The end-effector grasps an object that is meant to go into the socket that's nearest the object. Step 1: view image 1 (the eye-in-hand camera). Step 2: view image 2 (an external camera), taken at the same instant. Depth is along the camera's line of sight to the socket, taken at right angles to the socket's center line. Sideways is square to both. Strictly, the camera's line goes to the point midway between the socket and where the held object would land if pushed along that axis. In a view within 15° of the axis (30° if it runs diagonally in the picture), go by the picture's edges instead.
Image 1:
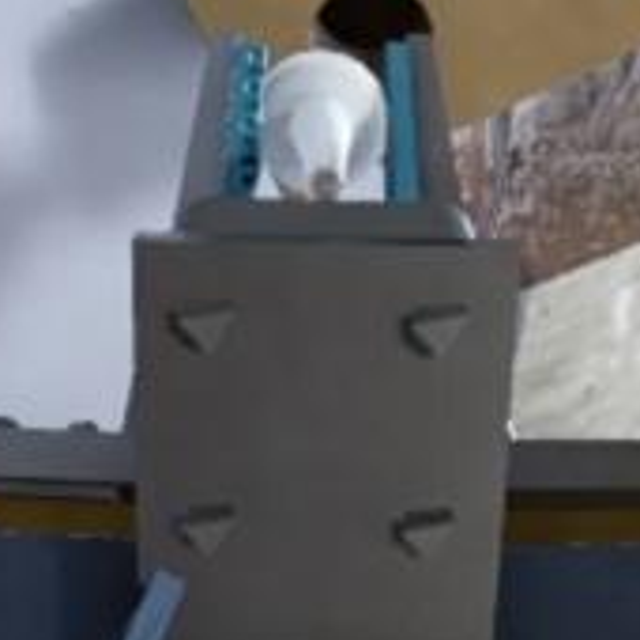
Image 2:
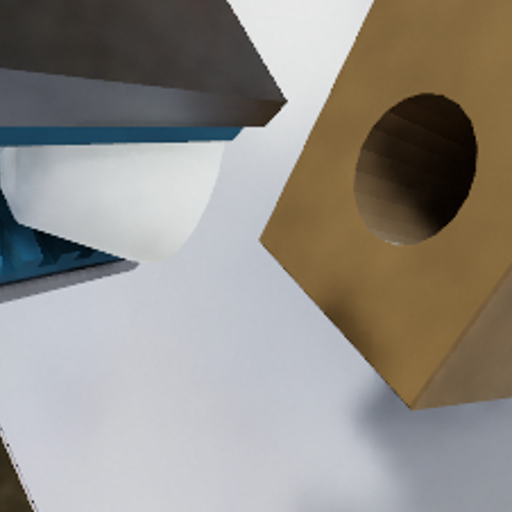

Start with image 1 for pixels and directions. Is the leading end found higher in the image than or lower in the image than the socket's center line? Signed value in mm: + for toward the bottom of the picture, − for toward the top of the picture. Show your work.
Leading end at (319, 116), socket at (372, 39)
Gap along the axis ≈ 33.1 mm
Pushed straight in, it lands at (320, 58)
Its miss has a component of 19.5 px toward the bottom of the picture
Scale that way ≈ 5.76 px/mm
Offset = 19.5 / 5.76 = 3.4 mm
So: 3.4
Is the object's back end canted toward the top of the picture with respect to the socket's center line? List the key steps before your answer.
Leading end at (319, 116)
50 mm back along its center line: (324, 159)
If it were straight, that would be at (316, 246)
The difference has a component of 83.8 px toward the top of the picture
At about 8.27 px/mm, that's 83.8 / 8.27 = 10.1 mm
Its back end leans asin(10.1 / 50) = 12° that way, so its leading end points toward the bottom of the picture
So: Yes
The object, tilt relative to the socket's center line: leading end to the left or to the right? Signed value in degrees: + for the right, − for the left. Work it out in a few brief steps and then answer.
Leading end at (319, 116)
50 mm back along its center line: (324, 159)
If it were straight, that would be at (316, 246)
The difference has a component of 6.9 px to the right
At about 8.8 px/mm, that's 6.9 / 8.8 = 0.8 mm
Its back end leans asin(0.8 / 50) = 1° that way, so its leading end points to the left
So: -1
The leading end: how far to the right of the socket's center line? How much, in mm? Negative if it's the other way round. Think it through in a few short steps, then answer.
Leading end at (319, 116), socket at (372, 39)
Gap along the axis ≈ 33.1 mm
Pushed straight in, it lands at (320, 58)
Its miss has a component of 50.9 px to the left
Scale that way ≈ 5.91 px/mm
Offset = 50.9 / 5.91 = 8.6 mm
So: -8.6
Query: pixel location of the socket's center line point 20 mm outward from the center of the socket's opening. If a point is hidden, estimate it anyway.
(375, 70)
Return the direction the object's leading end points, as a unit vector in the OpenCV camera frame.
[0.00, -0.10, 1.00]
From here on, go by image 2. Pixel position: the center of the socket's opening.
(410, 170)
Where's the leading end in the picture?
(176, 178)
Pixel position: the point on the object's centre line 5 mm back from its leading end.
(131, 159)
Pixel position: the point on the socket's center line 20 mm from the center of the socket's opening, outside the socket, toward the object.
(306, 132)
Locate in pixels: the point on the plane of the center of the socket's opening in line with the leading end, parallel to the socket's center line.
(374, 224)
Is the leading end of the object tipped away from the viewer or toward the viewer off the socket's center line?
Toward
